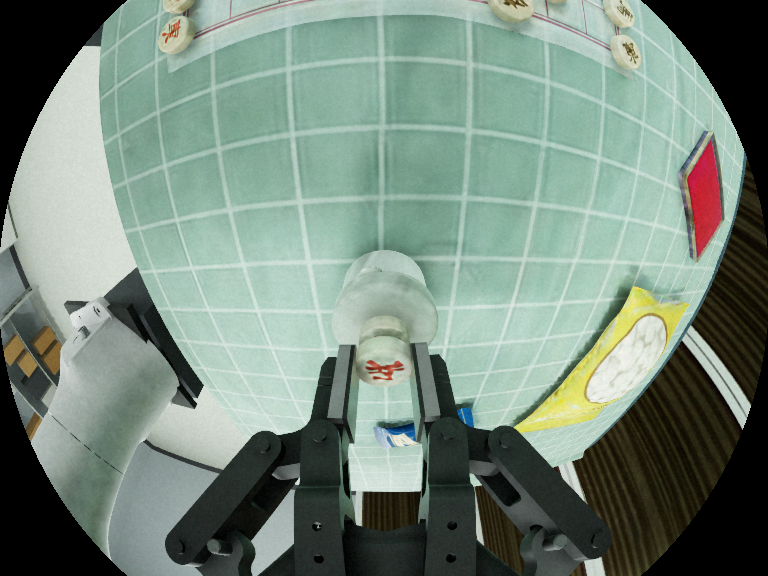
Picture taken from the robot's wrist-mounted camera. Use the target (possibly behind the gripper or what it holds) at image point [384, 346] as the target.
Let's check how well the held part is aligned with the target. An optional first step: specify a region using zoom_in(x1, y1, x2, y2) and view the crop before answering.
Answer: zoom_in(330, 290, 430, 390)
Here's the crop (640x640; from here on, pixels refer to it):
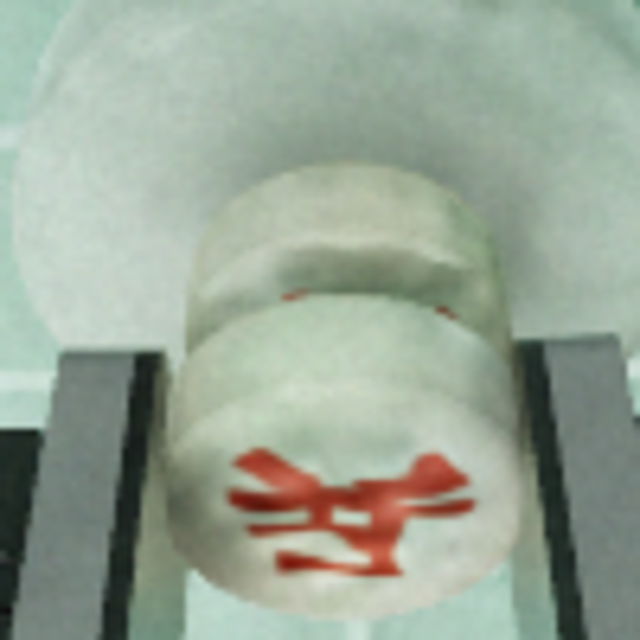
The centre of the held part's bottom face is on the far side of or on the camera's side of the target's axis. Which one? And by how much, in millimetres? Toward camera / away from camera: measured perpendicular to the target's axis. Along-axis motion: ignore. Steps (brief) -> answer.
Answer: Leading end at (343, 411), target at (348, 363)
Gap along the axis ≈ 9.0 mm
Pushed straight on, it lands at (342, 321)
Its miss has a component of 42.1 px towards the camera
Scale that way ≈ 9.43 px/mm
Offset = 42.1 / 9.43 = 4.5 mm
=> 4.5 mm to the camera's side
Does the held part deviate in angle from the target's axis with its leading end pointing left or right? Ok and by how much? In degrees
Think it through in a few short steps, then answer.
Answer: Leading end at (343, 411)
10 mm back along its center line: (344, 523)
If it were straight, that would be at (344, 521)
The difference has a component of 0.1 px right
At about 15.24 px/mm, that's 0.1 / 15.24 = 0.0 mm
Its tail end leans asin(0.0 / 10) = 0° that way
=> 0°
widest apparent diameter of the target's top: 325 px
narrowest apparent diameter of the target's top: 226 px
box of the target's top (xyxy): [188, 243, 513, 469]
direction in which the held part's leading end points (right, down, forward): [-0.01, -0.56, 0.83]
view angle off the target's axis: 46°
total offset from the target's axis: 4.5 mm
